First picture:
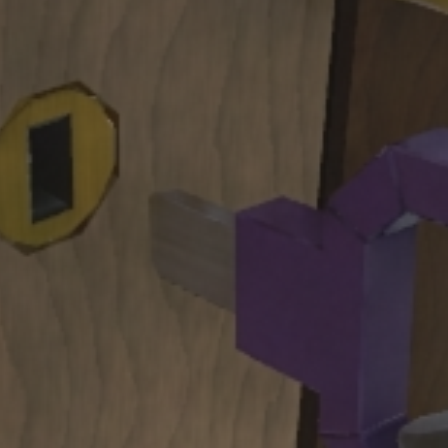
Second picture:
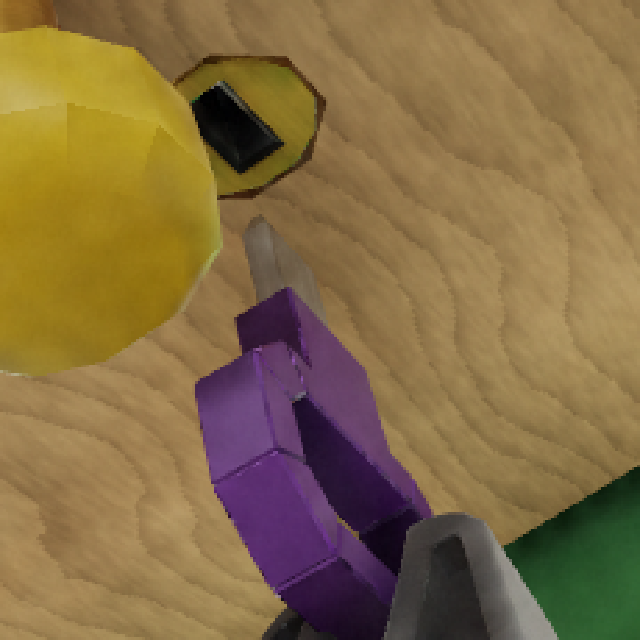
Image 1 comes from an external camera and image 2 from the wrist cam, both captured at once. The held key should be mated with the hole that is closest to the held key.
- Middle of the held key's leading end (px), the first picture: x=154, y=227
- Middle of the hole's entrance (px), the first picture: x=50, y=169
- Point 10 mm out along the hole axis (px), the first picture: x=107, y=203
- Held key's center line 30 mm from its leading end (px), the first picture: x=379, y=328
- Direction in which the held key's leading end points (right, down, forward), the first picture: [-0.54, -0.33, 0.77]
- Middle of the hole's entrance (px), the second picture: x=230, y=129
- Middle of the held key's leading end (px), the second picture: x=274, y=239
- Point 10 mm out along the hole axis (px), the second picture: x=254, y=193
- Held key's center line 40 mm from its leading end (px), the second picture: x=353, y=546
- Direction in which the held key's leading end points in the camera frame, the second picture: [-0.23, -0.68, 0.70]
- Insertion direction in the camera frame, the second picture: [-0.31, -0.72, 0.62]
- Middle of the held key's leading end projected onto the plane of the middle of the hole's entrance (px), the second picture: x=232, y=126
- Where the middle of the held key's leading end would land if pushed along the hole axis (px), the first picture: x=53, y=167

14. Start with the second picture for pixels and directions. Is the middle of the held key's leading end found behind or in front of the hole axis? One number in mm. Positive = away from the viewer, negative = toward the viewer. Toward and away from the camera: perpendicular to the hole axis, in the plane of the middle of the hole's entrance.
-0.2

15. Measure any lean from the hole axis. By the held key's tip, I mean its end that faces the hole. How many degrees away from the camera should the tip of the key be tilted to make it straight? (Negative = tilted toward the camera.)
-6°

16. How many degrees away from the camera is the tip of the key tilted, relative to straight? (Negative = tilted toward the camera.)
6°

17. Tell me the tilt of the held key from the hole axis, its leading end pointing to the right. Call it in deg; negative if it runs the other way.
4

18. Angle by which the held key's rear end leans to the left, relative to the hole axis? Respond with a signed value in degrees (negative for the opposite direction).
4

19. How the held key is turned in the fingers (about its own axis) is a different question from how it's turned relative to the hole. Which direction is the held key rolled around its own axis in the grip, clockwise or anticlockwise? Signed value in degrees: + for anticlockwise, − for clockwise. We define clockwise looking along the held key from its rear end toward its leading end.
0

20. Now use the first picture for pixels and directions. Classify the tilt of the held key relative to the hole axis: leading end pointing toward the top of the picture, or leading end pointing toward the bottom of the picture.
Down

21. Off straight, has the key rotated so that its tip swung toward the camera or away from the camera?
Away from the camera
